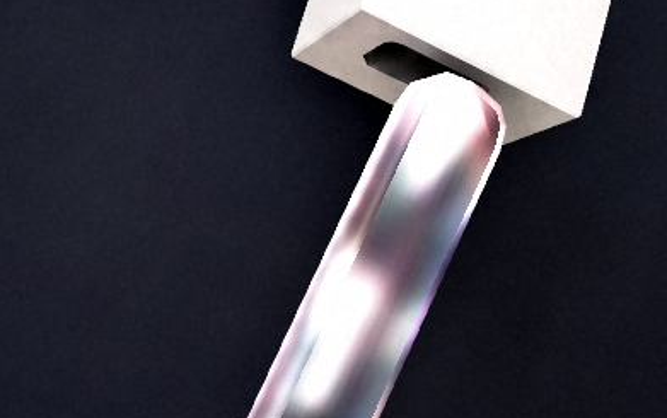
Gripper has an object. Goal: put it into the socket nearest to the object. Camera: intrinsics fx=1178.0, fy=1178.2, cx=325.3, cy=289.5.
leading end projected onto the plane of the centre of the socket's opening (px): (471, 69)
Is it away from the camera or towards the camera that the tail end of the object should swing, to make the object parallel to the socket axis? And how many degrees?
4° towards
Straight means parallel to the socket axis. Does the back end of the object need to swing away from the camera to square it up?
No
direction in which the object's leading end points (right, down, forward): [0.42, -0.90, 0.14]
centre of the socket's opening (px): (425, 75)
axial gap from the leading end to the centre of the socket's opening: 3 mm
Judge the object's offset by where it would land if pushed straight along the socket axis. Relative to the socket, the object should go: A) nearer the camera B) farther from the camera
B
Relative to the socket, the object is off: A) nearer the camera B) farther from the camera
A
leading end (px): (467, 86)
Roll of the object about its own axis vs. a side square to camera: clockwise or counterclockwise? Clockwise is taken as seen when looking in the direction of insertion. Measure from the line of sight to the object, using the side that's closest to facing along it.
clockwise
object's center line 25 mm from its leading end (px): (405, 220)
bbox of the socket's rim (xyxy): [362, 42, 487, 104]
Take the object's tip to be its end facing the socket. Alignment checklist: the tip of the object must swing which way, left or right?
left
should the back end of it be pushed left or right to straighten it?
right
